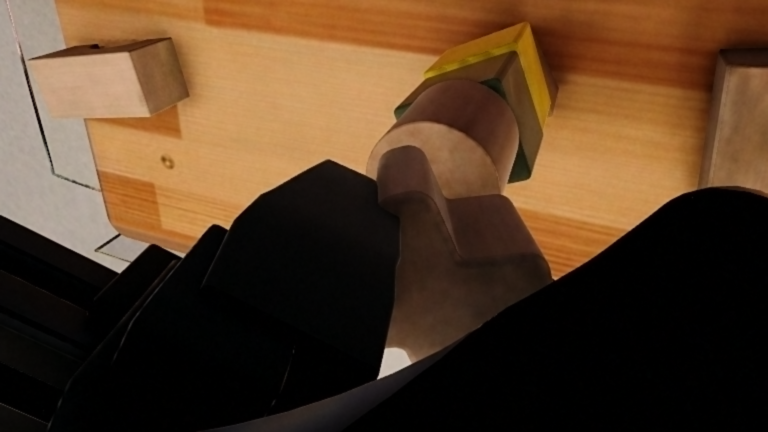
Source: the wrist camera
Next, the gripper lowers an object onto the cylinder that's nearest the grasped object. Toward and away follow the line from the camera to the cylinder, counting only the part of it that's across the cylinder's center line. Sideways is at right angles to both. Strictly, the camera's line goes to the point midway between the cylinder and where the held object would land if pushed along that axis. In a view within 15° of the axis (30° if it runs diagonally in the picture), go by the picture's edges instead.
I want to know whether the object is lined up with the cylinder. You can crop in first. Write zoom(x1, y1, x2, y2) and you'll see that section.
zoom(290, 30, 690, 430)
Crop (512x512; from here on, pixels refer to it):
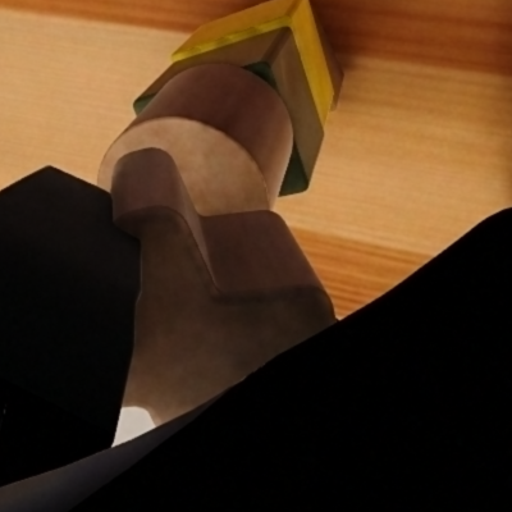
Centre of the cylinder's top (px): [179, 203]
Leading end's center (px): [169, 262]
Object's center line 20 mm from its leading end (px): [178, 335]
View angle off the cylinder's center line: 31°
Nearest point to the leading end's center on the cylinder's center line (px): [140, 266]
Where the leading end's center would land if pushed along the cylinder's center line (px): [204, 199]
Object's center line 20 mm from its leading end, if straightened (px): [118, 354]
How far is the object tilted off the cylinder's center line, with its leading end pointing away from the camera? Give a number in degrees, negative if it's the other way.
17
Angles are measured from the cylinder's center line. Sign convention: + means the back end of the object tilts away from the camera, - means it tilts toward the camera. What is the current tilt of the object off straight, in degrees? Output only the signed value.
-17
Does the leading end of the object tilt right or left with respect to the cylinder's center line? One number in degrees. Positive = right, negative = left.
-13
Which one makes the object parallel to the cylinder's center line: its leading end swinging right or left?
Right
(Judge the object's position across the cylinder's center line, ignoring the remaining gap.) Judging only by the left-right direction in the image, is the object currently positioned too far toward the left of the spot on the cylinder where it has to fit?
No
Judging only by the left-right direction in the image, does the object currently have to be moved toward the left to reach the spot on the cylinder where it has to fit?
Yes
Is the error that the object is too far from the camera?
No
